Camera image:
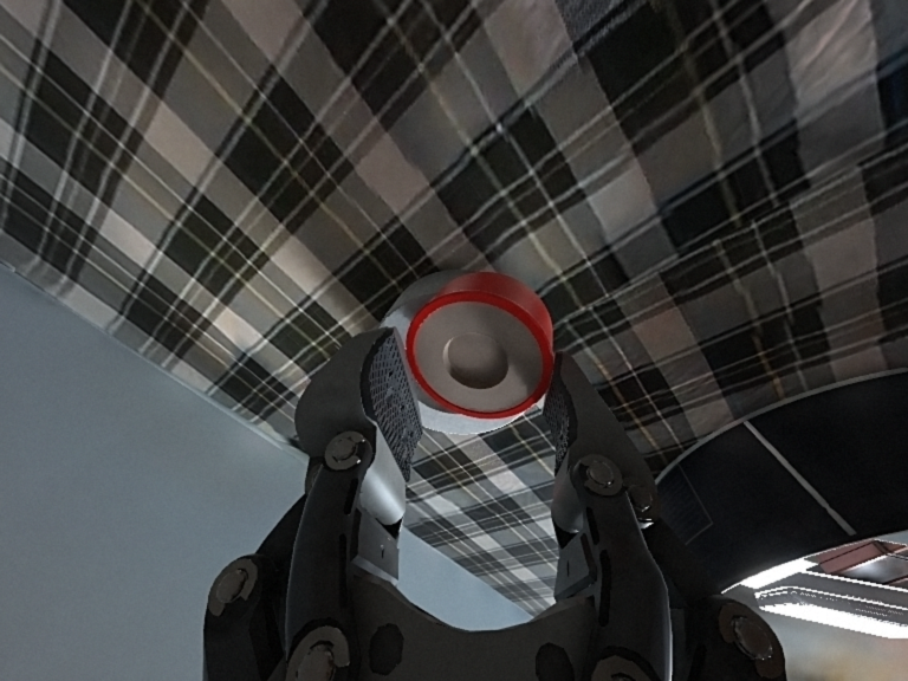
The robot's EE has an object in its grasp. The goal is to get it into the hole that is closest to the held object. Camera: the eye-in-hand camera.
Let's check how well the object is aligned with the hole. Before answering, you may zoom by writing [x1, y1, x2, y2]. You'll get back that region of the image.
[280, 60, 720, 500]
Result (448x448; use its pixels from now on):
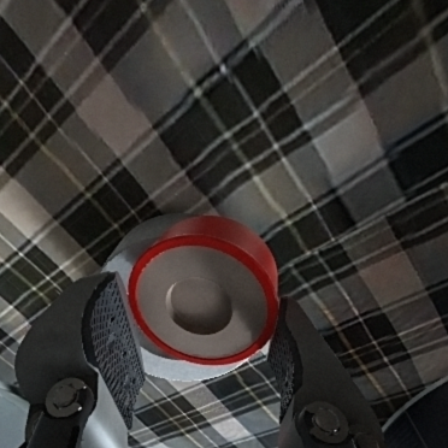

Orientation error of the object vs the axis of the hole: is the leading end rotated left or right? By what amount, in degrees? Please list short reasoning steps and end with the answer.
Leading end at (211, 276)
20 mm back along its center line: (200, 301)
If it were straight, that would be at (209, 303)
The difference has a component of 9.1 px left
At about 2.82 px/mm, that's 9.1 / 2.82 = 3.2 mm
Its rear end leans asin(3.2 / 20) = 9° that way, so its leading end points right
Final answer: 9° right

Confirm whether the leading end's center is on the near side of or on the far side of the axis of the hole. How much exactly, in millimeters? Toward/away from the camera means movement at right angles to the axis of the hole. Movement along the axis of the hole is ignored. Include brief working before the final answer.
Leading end at (211, 276), hole at (175, 320)
Gap along the axis ≈ 4.4 mm
Pushed straight in, it lands at (211, 271)
Its miss has a component of 53.6 px to the near side
Scale that way ≈ 1.85 px/mm
Offset = 53.6 / 1.85 = 29.0 mm
Final answer: 29.0 mm to the near side

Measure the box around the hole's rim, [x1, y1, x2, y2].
[122, 271, 231, 360]

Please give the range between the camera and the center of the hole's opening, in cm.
14.3 cm

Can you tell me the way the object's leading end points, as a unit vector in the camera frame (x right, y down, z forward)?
[0.28, -0.48, 0.83]

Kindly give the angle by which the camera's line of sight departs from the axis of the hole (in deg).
38

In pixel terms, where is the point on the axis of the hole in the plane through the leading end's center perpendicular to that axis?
(174, 325)
